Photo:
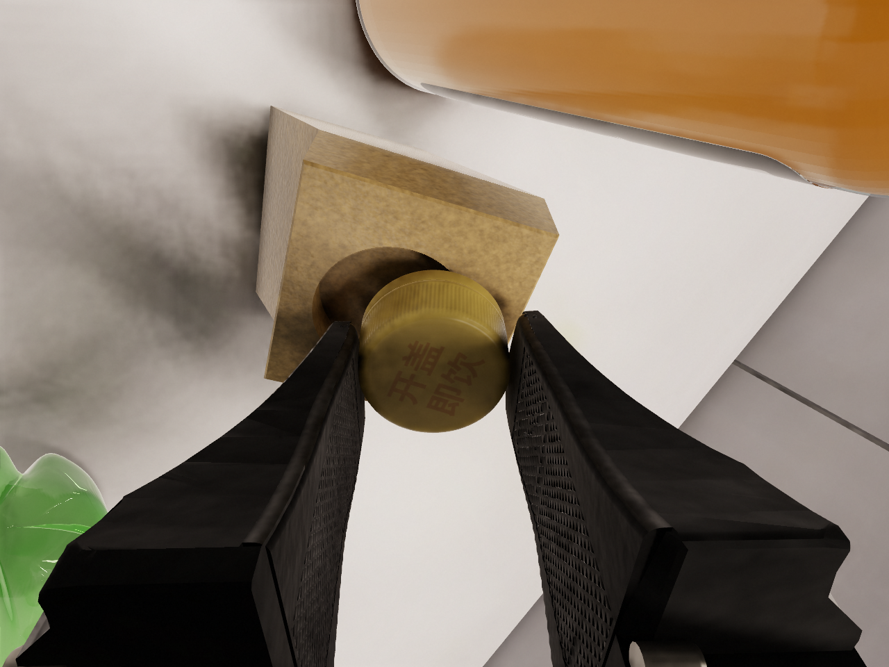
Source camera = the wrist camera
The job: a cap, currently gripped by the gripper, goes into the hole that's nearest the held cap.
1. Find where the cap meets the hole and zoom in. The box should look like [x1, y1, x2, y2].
[170, 60, 620, 510]
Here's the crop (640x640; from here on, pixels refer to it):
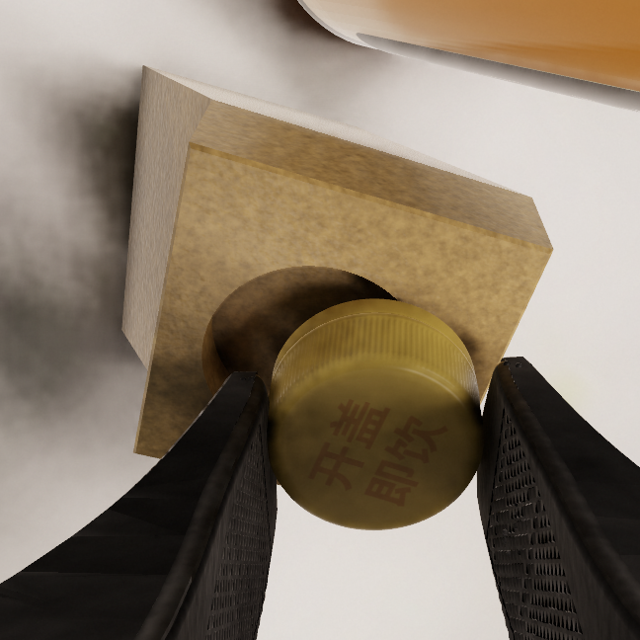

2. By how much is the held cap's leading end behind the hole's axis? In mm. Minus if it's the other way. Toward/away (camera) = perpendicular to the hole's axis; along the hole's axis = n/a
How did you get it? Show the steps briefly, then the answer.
Leading end at (374, 388), hole at (314, 366)
Gap along the axis ≈ 3.8 mm
Pushed straight in, it lands at (373, 374)
Its miss has a component of 5.3 px away from the viewer
Scale that way ≈ 5.28 px/mm
Offset = 5.3 / 5.28 = 1.0 mm
Final answer: +1.0

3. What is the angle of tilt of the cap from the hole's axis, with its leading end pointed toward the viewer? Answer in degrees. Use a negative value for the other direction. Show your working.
If it were straight, the cap would be seen about 35° from end-on
It's seen about 33° from end-on
Its tail end leans 35 - 33 = 2° toward the viewer, so its leading end points away from the viewer
Final answer: -2

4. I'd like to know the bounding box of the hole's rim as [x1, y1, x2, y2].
[202, 266, 424, 452]

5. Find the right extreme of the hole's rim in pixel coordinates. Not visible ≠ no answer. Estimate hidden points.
(424, 372)

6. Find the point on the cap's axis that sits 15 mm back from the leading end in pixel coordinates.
(375, 447)

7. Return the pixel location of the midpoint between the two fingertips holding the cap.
(374, 425)

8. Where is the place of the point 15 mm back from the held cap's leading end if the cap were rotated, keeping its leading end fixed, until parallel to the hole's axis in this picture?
(374, 450)
